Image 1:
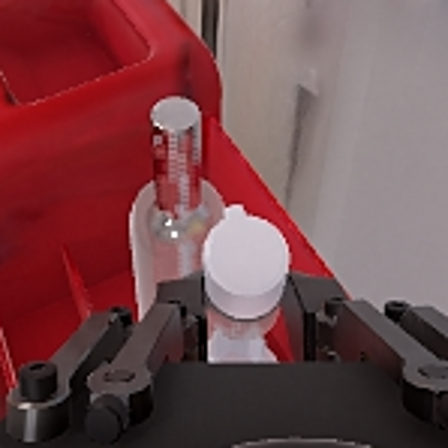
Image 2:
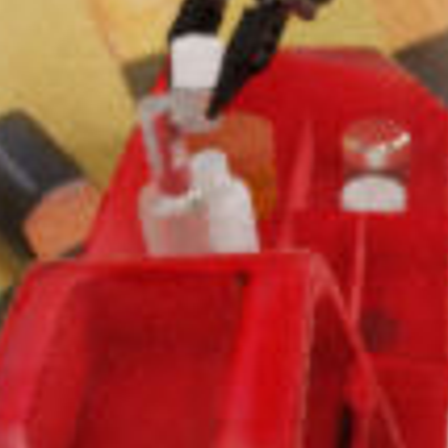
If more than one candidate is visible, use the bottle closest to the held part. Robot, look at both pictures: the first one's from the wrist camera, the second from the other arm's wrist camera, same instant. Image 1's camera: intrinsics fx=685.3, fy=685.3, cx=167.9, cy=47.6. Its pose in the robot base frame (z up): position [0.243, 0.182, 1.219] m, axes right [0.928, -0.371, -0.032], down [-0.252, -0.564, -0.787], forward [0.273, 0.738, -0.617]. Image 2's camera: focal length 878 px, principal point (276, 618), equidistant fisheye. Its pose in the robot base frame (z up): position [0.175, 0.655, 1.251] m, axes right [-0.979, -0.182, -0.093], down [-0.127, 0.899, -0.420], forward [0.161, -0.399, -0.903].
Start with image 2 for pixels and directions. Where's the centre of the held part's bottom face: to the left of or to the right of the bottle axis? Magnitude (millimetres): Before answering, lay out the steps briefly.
Lower end at (195, 124), bottle at (206, 161)
Gap along the axis ≈ 24.8 mm
Pushed straight on, it lands at (202, 163)
Its miss has a component of 4.0 px to the left
Scale that way ≈ 1.97 px/mm
Offset = 4.0 / 1.97 = 2.0 mm
So: Left, 2.0 mm
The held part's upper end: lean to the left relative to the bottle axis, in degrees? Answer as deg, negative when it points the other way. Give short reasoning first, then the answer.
Lower end at (195, 124)
30 mm back along its center line: (197, 69)
If it were straight, that would be at (185, 74)
The difference has a component of 12.5 px to the right
At about 2.14 px/mm, that's 12.5 / 2.14 = 5.8 mm
Its upper end leans asin(5.8 / 30) = 11° that way, so its lower end points to the left
So: -11
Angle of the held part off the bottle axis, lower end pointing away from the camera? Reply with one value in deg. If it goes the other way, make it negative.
-11
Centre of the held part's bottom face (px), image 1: (241, 301)
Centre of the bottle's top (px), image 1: (237, 347)
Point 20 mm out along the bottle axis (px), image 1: (239, 316)
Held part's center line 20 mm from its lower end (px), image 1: (243, 282)
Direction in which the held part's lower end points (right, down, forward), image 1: [0.06, 0.59, 0.80]
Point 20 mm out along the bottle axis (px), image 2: (200, 130)
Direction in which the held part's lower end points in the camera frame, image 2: [-0.07, 0.60, 0.80]
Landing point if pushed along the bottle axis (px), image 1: (239, 341)
